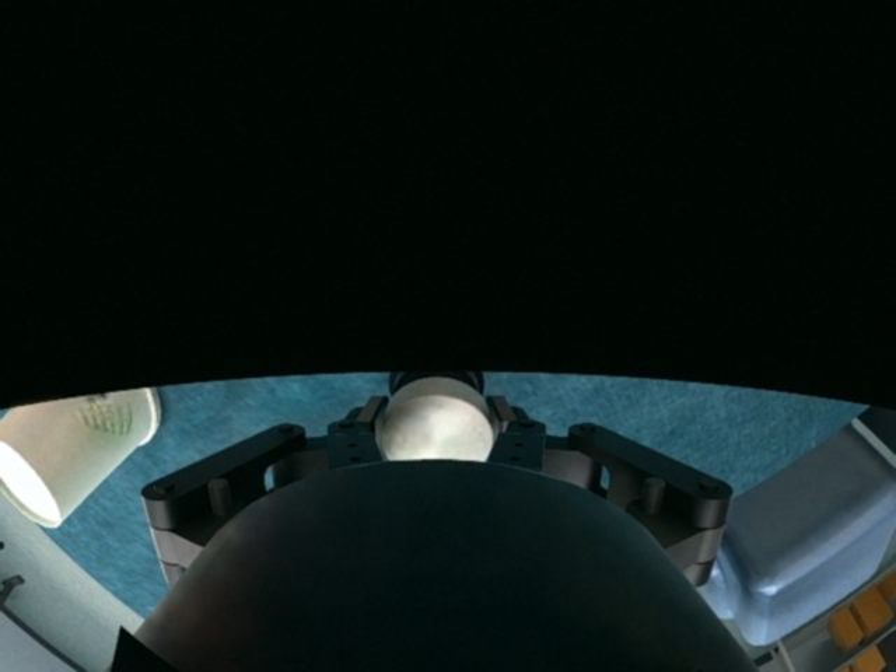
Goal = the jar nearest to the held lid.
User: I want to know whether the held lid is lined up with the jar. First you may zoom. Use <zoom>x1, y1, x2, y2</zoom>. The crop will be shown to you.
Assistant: <zoom>340, 340, 500, 500</zoom>
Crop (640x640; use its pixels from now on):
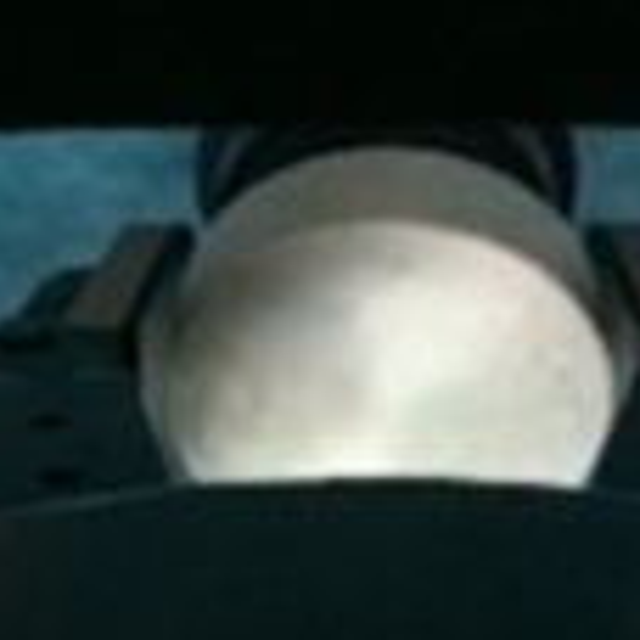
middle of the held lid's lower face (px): (389, 326)
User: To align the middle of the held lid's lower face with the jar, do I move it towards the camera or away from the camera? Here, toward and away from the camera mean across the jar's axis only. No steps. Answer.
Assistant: towards
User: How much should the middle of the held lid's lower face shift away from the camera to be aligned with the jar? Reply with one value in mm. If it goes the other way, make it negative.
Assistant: -2
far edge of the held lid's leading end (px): (386, 483)
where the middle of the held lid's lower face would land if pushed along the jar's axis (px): (390, 273)
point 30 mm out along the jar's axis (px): (379, 454)
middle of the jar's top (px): (384, 256)
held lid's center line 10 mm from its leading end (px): (389, 392)
